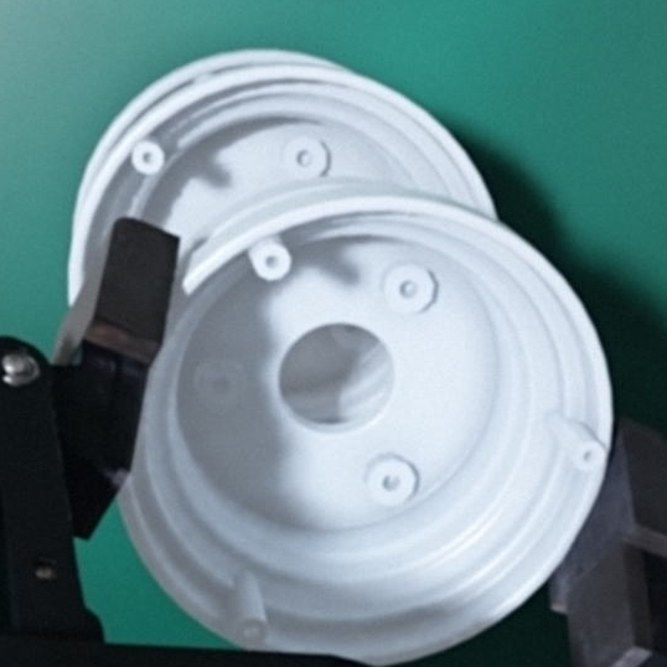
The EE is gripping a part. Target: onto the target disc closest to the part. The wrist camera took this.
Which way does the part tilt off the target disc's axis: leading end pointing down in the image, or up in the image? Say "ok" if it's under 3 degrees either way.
Up

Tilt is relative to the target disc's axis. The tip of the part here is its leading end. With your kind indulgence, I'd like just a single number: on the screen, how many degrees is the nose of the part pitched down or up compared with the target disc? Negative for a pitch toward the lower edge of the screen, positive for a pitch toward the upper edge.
+4.0°

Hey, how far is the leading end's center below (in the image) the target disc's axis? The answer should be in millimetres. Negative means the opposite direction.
9.4

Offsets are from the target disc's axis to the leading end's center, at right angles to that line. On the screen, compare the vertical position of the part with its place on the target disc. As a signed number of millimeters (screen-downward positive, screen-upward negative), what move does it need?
-9.4 mm

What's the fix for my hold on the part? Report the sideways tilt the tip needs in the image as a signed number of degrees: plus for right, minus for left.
2.0°

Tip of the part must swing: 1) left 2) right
2
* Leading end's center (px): [333, 370]
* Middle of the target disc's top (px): [292, 291]
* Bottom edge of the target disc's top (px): [297, 498]
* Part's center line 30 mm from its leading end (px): [374, 456]
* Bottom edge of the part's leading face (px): [333, 548]

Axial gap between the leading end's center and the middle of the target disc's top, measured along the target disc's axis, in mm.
Can't tell exactly from nearly end-on: about 2 to 23 mm. A look from the side would settle it.
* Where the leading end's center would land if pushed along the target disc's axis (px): [326, 356]
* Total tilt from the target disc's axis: 4.5 degrees
